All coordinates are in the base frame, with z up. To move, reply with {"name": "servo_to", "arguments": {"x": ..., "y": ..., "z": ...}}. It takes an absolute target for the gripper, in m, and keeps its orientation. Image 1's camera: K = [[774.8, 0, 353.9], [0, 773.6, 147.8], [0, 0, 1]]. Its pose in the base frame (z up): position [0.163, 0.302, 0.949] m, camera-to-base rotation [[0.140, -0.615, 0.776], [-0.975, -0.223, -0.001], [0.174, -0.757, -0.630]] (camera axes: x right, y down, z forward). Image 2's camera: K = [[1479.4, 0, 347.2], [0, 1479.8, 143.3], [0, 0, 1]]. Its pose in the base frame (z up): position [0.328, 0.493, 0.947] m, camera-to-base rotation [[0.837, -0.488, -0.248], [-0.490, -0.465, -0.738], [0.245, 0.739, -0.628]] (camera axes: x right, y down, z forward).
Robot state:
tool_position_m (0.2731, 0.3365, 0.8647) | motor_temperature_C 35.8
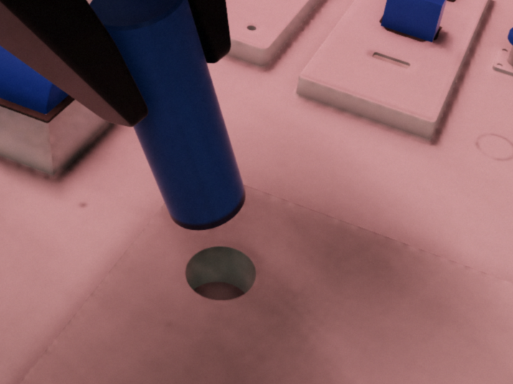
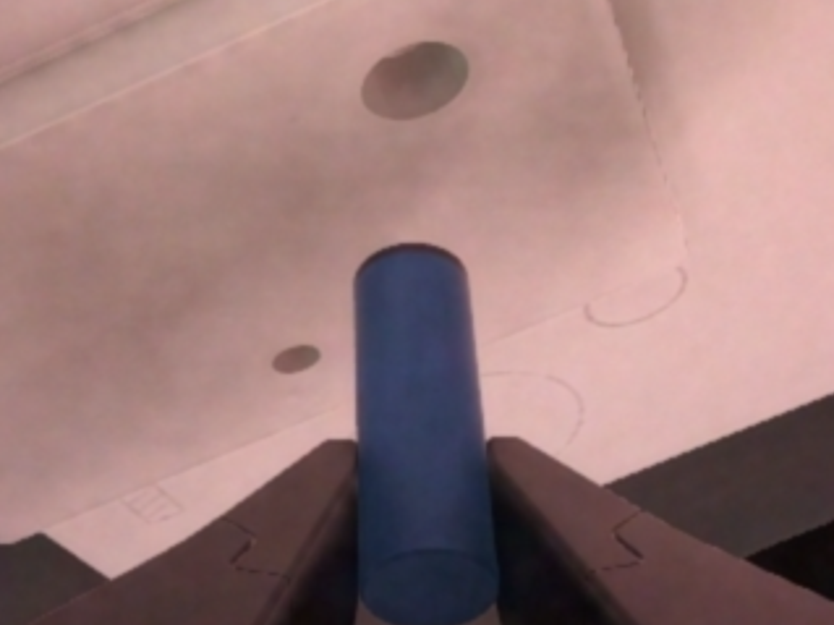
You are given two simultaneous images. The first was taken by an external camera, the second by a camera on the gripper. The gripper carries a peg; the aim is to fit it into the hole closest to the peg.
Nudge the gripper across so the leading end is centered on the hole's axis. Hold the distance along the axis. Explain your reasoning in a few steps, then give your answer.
Now at (0.2731, 0.3365, 0.8647)
Move by (0.0103, -0.0022, 0.0000)
x: 0.2731 + 0.0103 = 0.2834
y: 0.3365 - 0.0022 = 0.3343
z: 0.8647 + 0.0000 = 0.8647
So: {"name": "servo_to", "arguments": {"x": 0.2834, "y": 0.3343, "z": 0.8647}}

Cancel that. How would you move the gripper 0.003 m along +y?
{"name": "servo_to", "arguments": {"x": 0.2731, "y": 0.3395, "z": 0.8647}}
